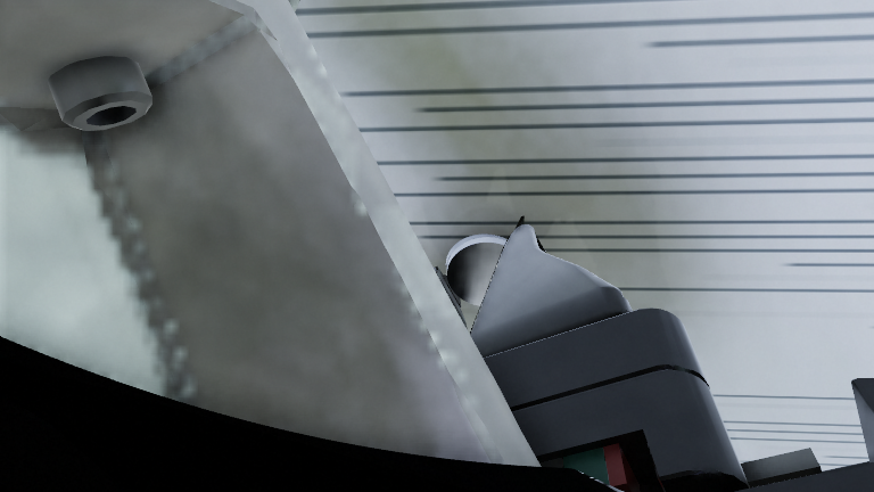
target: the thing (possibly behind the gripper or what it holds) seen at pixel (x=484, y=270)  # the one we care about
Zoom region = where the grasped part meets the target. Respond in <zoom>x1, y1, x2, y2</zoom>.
<zoom>390, 190, 550, 350</zoom>
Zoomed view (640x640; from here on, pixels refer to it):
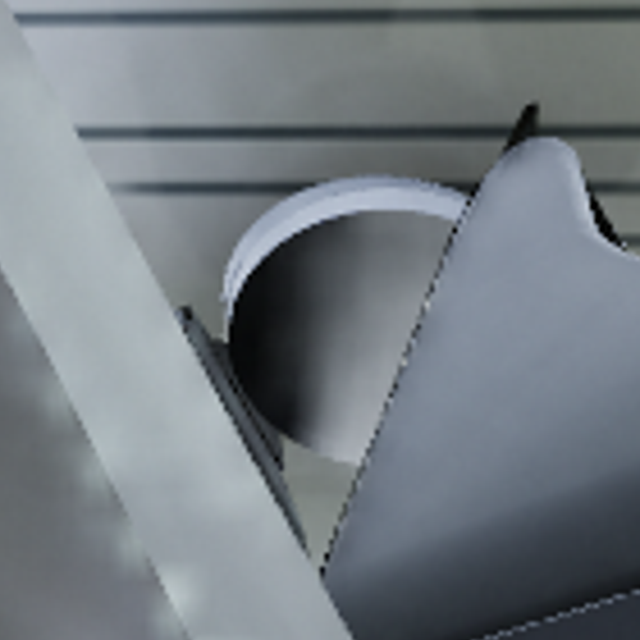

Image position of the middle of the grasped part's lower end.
[388, 312]

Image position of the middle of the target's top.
[379, 321]

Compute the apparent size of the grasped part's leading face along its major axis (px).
319 px

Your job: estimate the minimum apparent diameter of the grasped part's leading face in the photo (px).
256 px

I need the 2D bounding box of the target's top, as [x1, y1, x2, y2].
[223, 197, 537, 434]

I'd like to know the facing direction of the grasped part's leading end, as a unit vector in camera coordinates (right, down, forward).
[0.07, -0.56, 0.83]

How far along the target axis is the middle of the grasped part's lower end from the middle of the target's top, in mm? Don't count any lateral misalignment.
2.0 mm

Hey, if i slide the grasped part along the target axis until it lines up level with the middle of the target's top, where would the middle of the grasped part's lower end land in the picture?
[389, 292]

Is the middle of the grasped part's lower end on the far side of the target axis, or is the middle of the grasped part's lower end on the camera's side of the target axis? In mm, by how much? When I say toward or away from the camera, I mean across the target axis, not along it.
Camera's side, 2.4 mm

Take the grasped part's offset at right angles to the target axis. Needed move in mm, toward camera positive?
-2.4 mm

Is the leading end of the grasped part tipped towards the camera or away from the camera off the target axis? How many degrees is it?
Away, 5 deg

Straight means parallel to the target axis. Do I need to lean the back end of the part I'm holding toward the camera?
No.
